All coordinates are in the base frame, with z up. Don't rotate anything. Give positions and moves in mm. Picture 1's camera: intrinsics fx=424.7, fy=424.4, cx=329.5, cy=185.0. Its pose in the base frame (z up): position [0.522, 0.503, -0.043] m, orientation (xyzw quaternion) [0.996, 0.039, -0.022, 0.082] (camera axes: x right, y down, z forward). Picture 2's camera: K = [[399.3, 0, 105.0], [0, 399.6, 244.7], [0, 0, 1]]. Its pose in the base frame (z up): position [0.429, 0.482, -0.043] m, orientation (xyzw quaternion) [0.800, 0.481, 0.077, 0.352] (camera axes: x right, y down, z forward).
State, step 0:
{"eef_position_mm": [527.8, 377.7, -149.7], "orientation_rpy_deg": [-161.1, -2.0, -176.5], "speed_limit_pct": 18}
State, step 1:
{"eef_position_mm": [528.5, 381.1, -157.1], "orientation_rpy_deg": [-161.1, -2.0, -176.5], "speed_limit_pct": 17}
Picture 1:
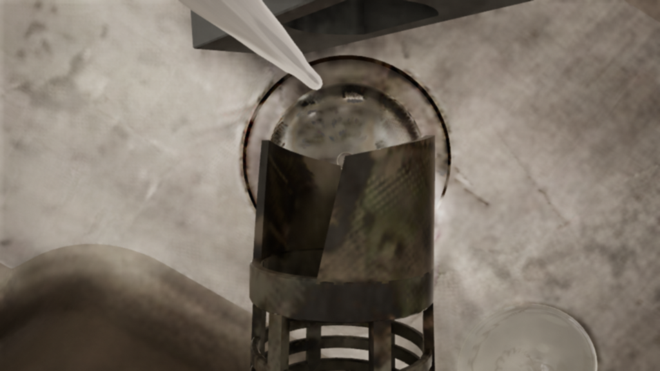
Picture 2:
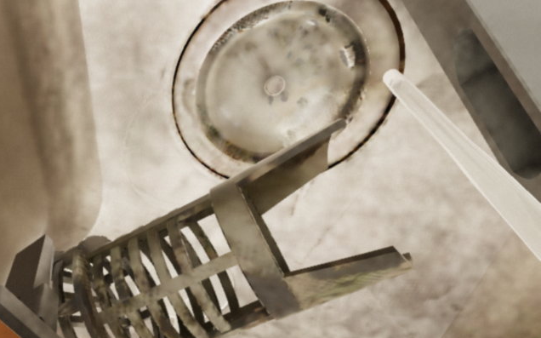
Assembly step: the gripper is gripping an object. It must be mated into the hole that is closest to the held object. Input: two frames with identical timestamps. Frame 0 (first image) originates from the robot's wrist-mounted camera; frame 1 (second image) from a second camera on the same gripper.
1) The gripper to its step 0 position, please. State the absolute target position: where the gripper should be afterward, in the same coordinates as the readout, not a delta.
[527.8, 377.7, -149.7]

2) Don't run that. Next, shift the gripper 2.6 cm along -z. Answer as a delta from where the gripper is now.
[0.0, 0.0, -26.0]
